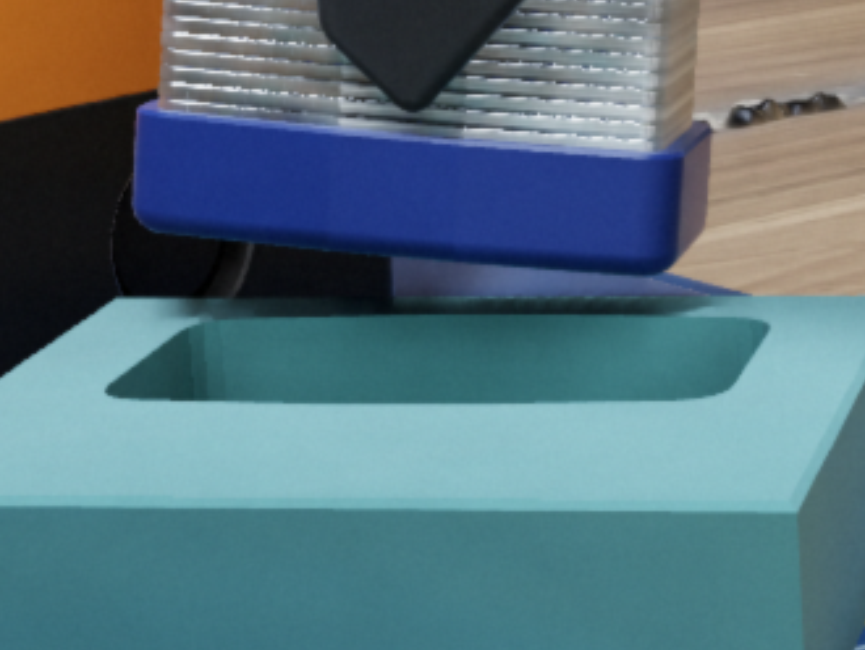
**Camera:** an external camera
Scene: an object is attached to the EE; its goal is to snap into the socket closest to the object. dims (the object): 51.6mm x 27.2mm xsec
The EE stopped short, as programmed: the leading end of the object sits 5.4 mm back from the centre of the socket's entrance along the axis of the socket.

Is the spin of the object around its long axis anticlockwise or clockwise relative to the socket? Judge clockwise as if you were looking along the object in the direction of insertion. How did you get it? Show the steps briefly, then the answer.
Across its lower end, its midline runs from (162, 213) to (689, 261)
Matched to the socket, that would run from (165, 212) to (687, 263)
So it's rolled about 2° anticlockwise
Final answer: anticlockwise
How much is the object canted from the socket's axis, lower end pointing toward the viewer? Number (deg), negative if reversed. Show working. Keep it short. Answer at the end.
If it were straight, the object would be seen about 78° from end-on
It's seen about 80° from end-on
Its upper end leans 80 - 78 = 2° away from the viewer, so its lower end points toward the viewer
Final answer: 2
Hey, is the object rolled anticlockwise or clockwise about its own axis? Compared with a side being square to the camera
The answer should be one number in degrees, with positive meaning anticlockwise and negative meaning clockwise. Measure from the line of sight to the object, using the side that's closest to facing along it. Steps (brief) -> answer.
Across its lower end, its midline runs from (162, 213) to (689, 261)
Square to the camera, that would run from (150, 223) to (691, 250)
So it's rolled about 13° clockwise
Final answer: -13
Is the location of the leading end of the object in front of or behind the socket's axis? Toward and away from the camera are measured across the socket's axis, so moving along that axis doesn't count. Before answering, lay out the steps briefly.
Lower end at (422, 237), socket at (443, 357)
Gap along the axis ≈ 5.4 mm
Pushed straight in, it lands at (426, 293)
Its miss has a component of 65.1 px away from the viewer
Scale that way ≈ 2.59 px/mm
Offset = 65.1 / 2.59 = 25.1 mm
Final answer: behind
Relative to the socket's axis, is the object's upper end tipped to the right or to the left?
right
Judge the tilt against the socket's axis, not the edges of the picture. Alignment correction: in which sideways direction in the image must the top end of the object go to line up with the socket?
Left
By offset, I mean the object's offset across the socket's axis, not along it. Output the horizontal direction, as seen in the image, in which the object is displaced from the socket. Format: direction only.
left
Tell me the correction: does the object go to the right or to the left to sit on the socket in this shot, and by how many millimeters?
To the right, 1.1 millimeters
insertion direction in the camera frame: [0.05, 0.98, 0.17]
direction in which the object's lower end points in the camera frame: [-0.06, 0.99, 0.13]
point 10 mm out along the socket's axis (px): (436, 246)
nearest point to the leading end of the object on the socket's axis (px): (439, 296)
